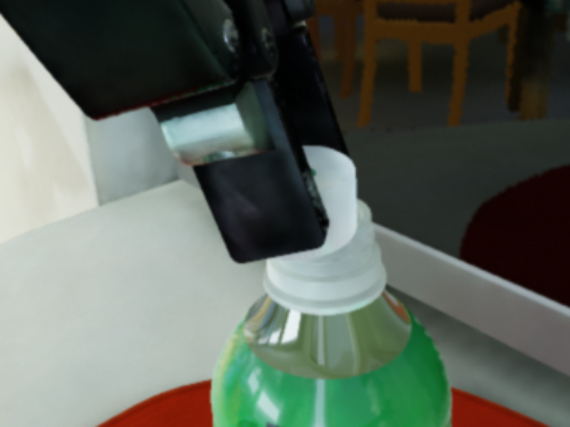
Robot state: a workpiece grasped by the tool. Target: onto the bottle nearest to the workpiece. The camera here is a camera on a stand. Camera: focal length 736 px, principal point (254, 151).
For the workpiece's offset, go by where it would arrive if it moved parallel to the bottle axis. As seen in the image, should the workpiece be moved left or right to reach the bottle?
Right
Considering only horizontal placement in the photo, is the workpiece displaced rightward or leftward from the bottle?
It's displaced leftward.
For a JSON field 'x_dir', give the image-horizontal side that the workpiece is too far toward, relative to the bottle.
left
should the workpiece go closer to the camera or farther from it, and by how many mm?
farther from the camera, 14.0 mm
